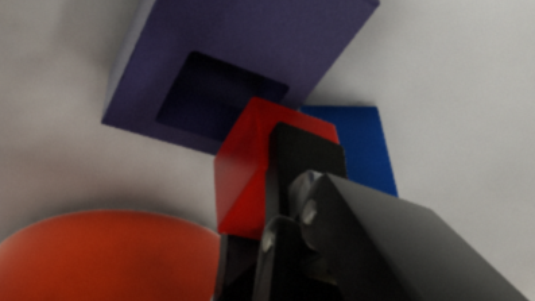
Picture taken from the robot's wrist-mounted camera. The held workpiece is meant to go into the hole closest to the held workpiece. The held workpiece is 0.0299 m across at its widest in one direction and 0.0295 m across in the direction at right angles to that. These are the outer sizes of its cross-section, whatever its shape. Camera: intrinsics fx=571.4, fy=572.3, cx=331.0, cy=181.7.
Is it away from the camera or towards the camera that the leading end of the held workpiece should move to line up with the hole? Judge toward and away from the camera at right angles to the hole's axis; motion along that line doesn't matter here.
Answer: Towards
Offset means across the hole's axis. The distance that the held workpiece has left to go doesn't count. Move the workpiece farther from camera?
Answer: No
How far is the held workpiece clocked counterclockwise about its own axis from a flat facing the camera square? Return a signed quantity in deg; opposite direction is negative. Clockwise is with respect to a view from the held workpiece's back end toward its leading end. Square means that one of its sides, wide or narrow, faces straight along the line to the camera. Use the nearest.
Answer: -34
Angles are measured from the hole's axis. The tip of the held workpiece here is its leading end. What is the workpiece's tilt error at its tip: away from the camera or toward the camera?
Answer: The tip is off by 6° away from the camera.
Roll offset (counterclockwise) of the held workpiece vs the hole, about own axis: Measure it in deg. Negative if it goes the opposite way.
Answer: -1
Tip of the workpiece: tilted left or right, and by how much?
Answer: Left by 3°
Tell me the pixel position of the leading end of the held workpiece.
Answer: (273, 141)
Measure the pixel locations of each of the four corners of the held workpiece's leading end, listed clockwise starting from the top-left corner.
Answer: (252, 93), (336, 123), (290, 182), (210, 160)
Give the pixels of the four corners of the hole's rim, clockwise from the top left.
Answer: (191, 49), (291, 86), (245, 148), (152, 121)
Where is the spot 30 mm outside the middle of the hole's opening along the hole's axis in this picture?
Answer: (220, 184)
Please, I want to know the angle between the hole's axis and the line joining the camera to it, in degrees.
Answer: 45
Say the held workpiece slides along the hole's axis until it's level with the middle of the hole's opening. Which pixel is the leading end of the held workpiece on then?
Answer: (272, 131)
